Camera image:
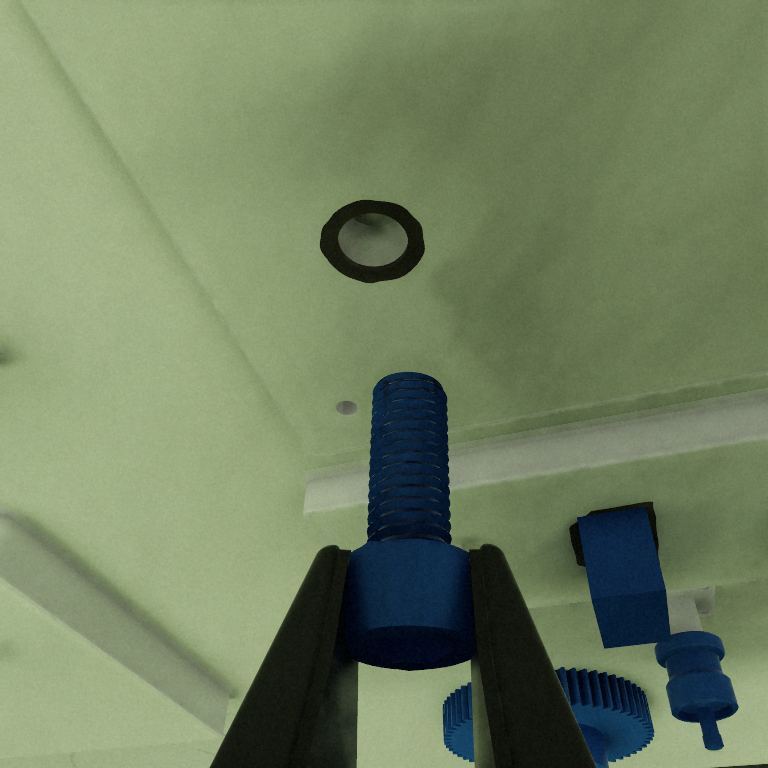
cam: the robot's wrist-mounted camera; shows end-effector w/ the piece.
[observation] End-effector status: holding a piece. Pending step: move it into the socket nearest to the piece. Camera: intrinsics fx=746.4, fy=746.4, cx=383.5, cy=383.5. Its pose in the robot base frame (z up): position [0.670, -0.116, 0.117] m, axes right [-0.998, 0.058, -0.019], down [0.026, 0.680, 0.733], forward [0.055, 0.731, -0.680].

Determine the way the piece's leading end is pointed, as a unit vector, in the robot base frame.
[-0.01, -0.11, -0.99]
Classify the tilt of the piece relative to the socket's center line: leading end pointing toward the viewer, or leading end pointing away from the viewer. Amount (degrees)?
6° toward
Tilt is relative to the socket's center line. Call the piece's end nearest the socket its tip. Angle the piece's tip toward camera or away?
away
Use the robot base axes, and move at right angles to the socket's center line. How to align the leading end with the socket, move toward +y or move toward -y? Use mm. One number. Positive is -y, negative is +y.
5.9
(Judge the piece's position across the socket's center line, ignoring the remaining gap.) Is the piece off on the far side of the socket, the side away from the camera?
Yes
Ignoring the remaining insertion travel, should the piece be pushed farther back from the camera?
No.
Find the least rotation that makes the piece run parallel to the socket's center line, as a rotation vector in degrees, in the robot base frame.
[6, 0, 0]
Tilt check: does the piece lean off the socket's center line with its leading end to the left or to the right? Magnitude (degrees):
0°
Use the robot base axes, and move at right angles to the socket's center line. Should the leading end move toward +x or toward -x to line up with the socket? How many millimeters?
4.3 mm +x
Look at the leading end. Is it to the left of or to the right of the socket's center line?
Right
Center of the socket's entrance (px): [372, 243]
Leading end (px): [409, 393]
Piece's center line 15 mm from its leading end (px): [410, 515]
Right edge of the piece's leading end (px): [447, 394]
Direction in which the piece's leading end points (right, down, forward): [0.02, -0.80, 0.60]
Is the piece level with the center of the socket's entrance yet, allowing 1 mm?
No
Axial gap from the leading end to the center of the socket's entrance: 20.2 mm
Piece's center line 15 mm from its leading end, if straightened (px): [410, 506]
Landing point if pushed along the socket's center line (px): [409, 278]
